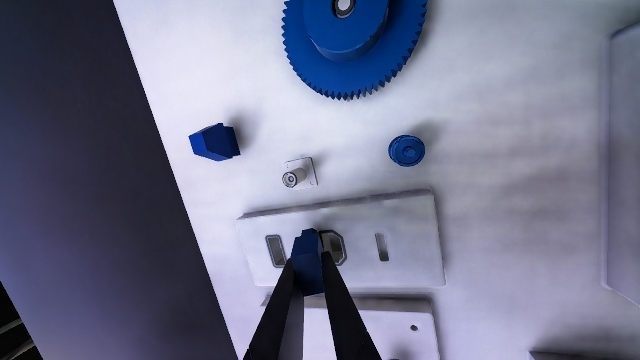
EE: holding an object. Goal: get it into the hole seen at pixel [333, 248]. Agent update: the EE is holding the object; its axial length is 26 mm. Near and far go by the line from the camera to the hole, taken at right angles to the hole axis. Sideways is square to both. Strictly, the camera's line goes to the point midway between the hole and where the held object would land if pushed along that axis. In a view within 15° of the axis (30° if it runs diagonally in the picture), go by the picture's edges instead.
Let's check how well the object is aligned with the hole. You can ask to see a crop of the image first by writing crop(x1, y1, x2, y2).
crop(280, 200, 380, 300)
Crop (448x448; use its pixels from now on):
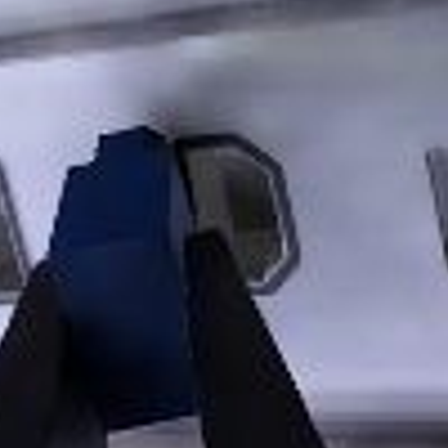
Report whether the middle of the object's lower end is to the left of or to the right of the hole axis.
left
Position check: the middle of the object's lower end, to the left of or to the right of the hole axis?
left
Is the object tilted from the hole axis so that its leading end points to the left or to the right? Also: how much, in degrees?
left, 15°
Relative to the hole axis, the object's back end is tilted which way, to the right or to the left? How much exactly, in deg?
right, 15°
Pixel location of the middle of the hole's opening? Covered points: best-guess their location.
(237, 216)
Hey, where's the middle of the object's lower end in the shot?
(146, 185)
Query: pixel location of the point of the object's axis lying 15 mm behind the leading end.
(140, 261)
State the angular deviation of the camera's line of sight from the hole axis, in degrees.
34°
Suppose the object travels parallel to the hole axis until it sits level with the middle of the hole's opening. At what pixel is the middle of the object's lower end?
(153, 174)
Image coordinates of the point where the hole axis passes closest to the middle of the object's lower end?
(232, 229)
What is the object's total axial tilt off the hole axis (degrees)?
15°
